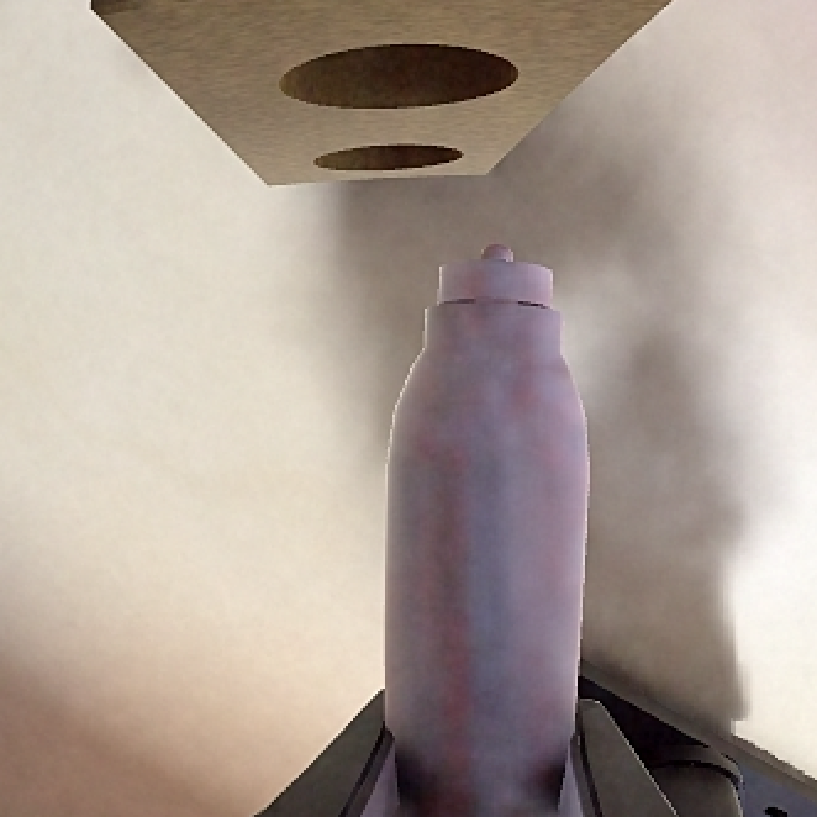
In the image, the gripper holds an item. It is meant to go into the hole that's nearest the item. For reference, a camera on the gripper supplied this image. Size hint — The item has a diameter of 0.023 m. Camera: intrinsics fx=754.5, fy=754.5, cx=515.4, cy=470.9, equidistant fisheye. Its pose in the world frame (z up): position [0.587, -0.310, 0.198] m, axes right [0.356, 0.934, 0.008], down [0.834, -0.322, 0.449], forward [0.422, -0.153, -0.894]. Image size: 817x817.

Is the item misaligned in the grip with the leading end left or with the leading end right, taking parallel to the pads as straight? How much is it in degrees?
0°
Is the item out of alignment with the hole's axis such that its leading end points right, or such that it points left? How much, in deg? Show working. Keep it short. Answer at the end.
Leading end at (497, 243)
50 mm back along its center line: (481, 672)
If it were straight, that would be at (513, 646)
The difference has a component of 35.5 px left
At about 8.08 px/mm, that's 35.5 / 8.08 = 4.4 mm
Its rear end leans asin(4.4 / 50) = 5° that way, so its leading end points right
=> 5° right
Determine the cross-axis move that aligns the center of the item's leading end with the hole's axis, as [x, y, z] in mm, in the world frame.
[-3.6, -9.9, 0.7]
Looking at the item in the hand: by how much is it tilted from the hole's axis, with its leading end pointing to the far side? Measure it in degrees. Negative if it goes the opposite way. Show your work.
If it were straight, the item would be seen about 87° from end-on
It's seen about 78° from end-on
Its rear end leans 87 - 78 = 9° to the near side, so its leading end points to the far side
=> 9
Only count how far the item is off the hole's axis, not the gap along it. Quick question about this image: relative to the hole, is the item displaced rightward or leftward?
It's displaced rightward.
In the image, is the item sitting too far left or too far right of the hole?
Right
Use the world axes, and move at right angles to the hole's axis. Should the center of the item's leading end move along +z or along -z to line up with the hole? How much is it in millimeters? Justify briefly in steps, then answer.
Move right ≈ -10.6 mm, along [0.34, 0.94, -0.08]
Move to the far side ≈ 0.2 mm, along [0.18, -0.15, -0.97]
z: -10.6 × -0.08 + 0.2 × -0.97 = 0.7 mm
=> 0.7 mm +z
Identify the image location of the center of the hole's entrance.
(399, 80)
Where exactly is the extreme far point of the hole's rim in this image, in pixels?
(406, 107)
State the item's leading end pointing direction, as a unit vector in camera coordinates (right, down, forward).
[0.04, -1.00, -0.09]
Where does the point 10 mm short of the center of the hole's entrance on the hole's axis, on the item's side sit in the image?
(401, 163)
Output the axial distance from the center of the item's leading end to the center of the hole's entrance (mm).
19.8
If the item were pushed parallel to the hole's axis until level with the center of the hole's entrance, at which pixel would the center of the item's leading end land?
(491, 76)
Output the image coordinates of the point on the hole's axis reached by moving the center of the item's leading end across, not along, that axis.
(404, 247)
